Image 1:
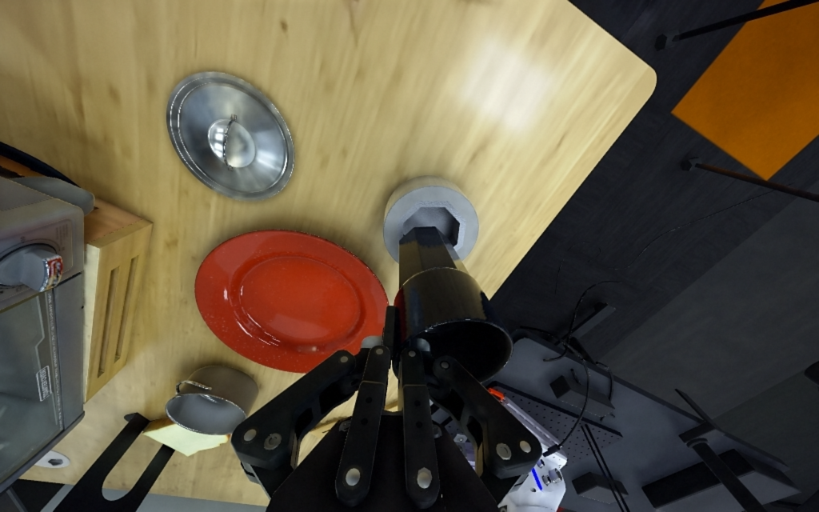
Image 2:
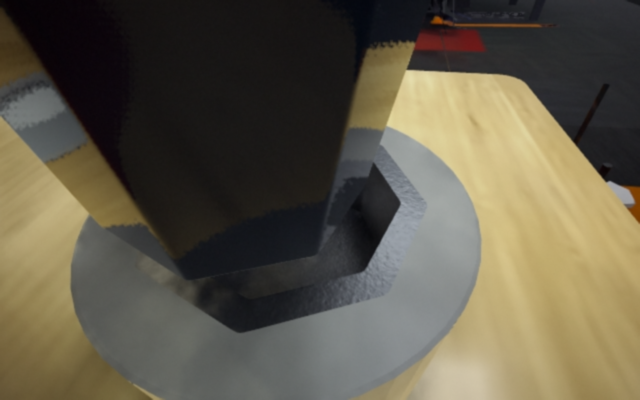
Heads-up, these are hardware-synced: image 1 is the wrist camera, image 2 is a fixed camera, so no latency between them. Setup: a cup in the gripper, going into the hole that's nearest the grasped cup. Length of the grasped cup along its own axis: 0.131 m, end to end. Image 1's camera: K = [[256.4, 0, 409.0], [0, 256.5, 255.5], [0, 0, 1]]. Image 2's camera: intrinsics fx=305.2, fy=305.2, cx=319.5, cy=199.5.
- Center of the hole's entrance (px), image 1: (431, 233)
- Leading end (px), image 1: (423, 247)
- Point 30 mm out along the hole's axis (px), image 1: (434, 246)
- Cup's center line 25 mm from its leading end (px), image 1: (427, 262)
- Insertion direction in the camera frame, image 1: [-0.04, -0.50, 0.87]
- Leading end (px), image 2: (240, 169)
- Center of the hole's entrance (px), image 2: (283, 193)
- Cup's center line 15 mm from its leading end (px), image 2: (230, 108)
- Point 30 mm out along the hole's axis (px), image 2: (270, 89)
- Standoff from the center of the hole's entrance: 16.7 mm
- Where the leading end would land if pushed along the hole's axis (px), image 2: (252, 221)
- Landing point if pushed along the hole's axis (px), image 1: (421, 240)
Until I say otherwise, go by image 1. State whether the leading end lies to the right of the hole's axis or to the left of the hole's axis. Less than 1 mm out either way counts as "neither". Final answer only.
Left
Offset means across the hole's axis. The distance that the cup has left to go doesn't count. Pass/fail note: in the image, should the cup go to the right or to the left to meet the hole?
To the right
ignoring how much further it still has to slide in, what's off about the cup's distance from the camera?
it's too far
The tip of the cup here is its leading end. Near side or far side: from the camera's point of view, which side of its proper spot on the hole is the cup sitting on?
Far side
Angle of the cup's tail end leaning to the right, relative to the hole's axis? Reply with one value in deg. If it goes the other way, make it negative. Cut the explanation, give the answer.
2
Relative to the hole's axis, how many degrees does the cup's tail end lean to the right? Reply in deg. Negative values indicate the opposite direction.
2
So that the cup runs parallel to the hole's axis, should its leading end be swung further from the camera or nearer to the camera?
Further
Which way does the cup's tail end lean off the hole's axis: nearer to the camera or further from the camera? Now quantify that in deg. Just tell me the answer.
6° further
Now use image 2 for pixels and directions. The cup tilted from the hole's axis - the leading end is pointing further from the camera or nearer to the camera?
Further
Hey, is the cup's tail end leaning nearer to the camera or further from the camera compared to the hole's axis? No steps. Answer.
Nearer
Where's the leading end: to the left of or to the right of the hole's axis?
Left
